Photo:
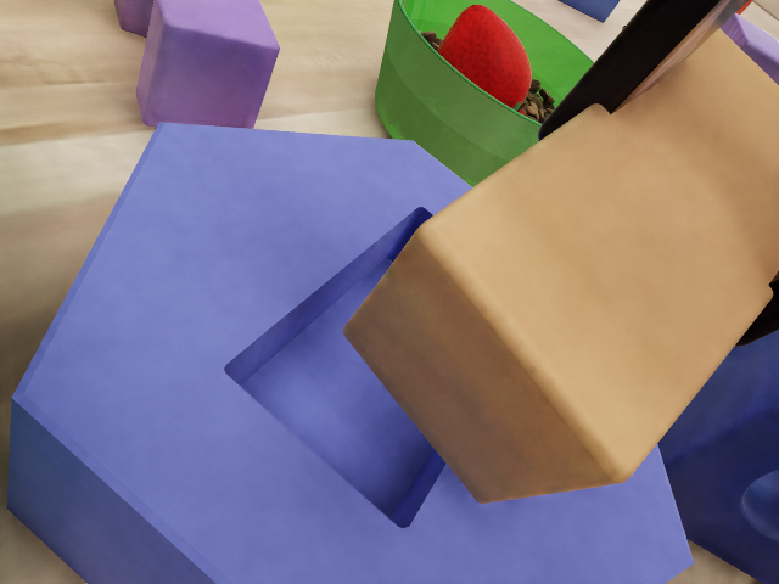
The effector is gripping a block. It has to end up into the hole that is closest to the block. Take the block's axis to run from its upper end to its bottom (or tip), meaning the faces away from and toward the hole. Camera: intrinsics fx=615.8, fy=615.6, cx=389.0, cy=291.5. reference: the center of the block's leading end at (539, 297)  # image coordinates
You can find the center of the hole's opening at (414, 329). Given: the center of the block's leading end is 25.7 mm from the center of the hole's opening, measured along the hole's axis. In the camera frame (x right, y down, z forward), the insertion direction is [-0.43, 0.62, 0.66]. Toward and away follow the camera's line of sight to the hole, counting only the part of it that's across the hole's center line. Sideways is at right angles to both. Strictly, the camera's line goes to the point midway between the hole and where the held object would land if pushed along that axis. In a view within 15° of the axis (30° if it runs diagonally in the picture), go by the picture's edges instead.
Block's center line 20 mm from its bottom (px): (599, 255)
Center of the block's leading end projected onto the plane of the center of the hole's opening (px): (473, 367)
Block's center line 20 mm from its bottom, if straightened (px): (606, 229)
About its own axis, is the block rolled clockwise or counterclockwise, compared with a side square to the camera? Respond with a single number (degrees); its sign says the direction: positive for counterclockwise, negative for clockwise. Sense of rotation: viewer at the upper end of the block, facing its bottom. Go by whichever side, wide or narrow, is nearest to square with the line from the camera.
5
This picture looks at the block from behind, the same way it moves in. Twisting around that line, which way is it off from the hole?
Clockwise.
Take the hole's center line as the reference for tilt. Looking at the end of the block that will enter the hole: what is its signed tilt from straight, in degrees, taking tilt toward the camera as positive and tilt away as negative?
-20°
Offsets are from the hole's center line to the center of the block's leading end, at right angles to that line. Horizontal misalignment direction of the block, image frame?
right
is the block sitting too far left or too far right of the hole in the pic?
too far right
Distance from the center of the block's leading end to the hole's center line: 1.6 cm
